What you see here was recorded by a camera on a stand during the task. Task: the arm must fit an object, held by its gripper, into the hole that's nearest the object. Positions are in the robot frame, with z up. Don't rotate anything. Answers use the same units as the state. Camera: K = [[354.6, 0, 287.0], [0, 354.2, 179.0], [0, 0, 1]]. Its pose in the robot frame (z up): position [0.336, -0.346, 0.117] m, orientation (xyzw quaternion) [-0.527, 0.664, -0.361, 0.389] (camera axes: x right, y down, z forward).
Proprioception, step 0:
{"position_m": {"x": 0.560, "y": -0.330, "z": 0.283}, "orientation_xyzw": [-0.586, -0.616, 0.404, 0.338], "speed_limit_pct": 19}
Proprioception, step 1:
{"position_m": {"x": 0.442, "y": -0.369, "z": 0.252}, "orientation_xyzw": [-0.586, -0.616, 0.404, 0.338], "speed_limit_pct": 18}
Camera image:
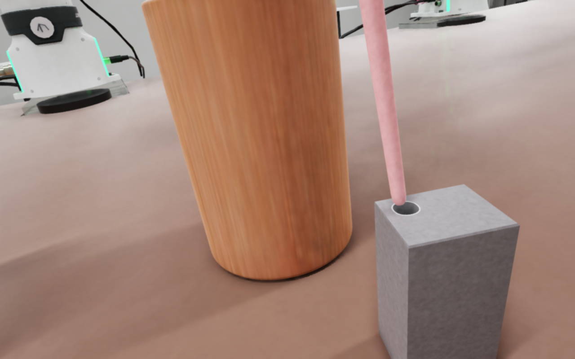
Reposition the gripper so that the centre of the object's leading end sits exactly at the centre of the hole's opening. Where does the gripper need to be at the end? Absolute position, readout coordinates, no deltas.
{"x": 0.441, "y": -0.370, "z": 0.251}

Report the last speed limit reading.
18%

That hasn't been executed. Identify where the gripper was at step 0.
{"x": 0.560, "y": -0.330, "z": 0.283}

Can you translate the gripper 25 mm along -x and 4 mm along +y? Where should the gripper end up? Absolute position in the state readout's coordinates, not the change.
{"x": 0.417, "y": -0.365, "z": 0.252}
